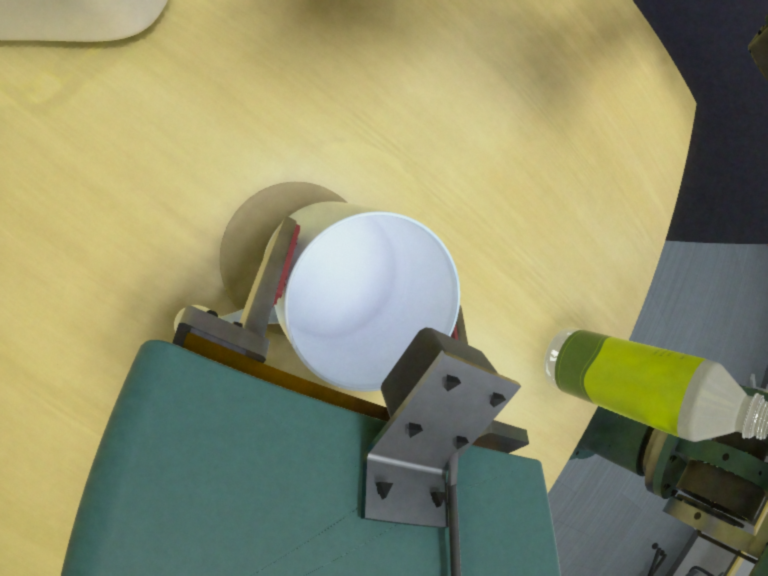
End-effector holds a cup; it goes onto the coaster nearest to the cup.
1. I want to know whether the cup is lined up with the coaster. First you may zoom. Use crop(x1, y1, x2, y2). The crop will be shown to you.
crop(120, 60, 500, 440)
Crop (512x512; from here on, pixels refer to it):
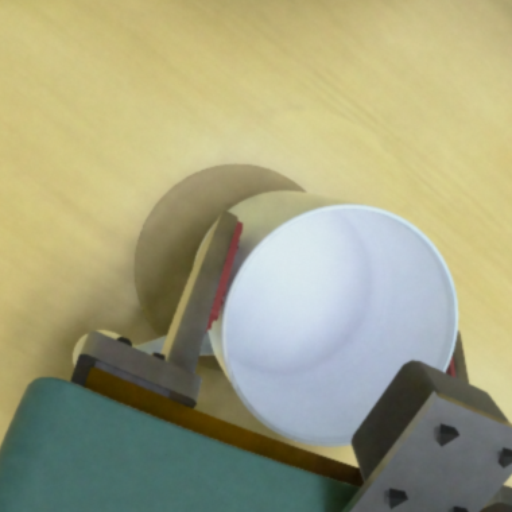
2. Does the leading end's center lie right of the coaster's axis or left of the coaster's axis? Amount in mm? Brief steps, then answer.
Leading end at (284, 283), coaster at (239, 268)
Gap along the axis ≈ 13.1 mm
Pushed straight on, it lands at (277, 282)
Its miss has a component of 37.7 px right
Scale that way ≈ 2.02 px/mm
Offset = 37.7 / 2.02 = 18.7 mm
Final answer: 18.7 mm right
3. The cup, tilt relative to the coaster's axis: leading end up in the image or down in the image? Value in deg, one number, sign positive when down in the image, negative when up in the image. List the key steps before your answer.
Leading end at (284, 283)
50 mm back along its center line: (312, 304)
If it were straight, that would be at (317, 291)
The difference has a component of 13.4 px down in the image
At about 2.65 px/mm, that's 13.4 / 2.65 = 5.1 mm
Its back end leans asin(5.1 / 50) = 6° that way, so its leading end points up in the image
Final answer: -6
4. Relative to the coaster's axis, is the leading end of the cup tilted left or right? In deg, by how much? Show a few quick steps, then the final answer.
Leading end at (284, 283)
50 mm back along its center line: (312, 304)
If it were straight, that would be at (317, 291)
The difference has a component of 5.5 px left
At about 2.53 px/mm, that's 5.5 / 2.53 = 2.2 mm
Its back end leans asin(2.2 / 50) = 3° that way, so its leading end points right
Final answer: 3° right
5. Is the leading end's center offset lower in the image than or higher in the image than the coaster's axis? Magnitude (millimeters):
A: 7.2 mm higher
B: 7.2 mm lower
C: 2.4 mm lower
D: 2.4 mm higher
B
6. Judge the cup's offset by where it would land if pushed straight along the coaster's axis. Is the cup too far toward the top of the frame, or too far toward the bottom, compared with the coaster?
Too far toward the bottom
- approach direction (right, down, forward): [-0.38, -0.10, 0.92]
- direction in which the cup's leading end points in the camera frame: [-0.34, -0.20, 0.92]
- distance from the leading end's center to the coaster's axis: 20.0 mm
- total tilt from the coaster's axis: 6°
